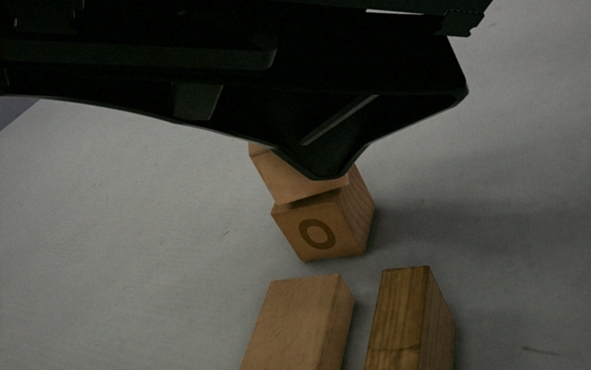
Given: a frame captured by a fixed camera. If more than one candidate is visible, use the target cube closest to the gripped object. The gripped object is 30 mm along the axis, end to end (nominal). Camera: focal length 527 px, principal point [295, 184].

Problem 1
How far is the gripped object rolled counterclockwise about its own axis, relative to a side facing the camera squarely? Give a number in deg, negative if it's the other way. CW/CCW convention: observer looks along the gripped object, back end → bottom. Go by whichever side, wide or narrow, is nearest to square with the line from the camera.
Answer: -11
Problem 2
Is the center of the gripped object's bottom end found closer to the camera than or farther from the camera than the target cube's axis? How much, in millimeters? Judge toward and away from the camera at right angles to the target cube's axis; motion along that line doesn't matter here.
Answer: 1.2 mm farther
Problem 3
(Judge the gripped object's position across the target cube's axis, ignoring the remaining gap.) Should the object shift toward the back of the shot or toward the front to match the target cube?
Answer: Toward the front
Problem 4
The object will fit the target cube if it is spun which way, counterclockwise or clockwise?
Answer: clockwise
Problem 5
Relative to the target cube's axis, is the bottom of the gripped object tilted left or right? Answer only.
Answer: Left
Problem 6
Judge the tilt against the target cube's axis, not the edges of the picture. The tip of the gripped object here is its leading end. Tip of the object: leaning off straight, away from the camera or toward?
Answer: Away
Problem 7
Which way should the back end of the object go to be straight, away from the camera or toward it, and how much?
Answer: Away from the camera, 13 degrees.
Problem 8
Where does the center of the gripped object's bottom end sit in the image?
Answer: [309, 169]
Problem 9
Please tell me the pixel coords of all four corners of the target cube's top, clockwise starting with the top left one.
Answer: [288, 166], [351, 152], [336, 202], [268, 214]
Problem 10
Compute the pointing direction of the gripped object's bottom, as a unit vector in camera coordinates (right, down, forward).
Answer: [0.32, 0.63, 0.70]
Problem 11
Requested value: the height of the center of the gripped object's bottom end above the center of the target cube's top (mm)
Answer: 5.3
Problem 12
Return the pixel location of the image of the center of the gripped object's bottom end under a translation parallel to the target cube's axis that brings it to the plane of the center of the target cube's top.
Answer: [314, 178]
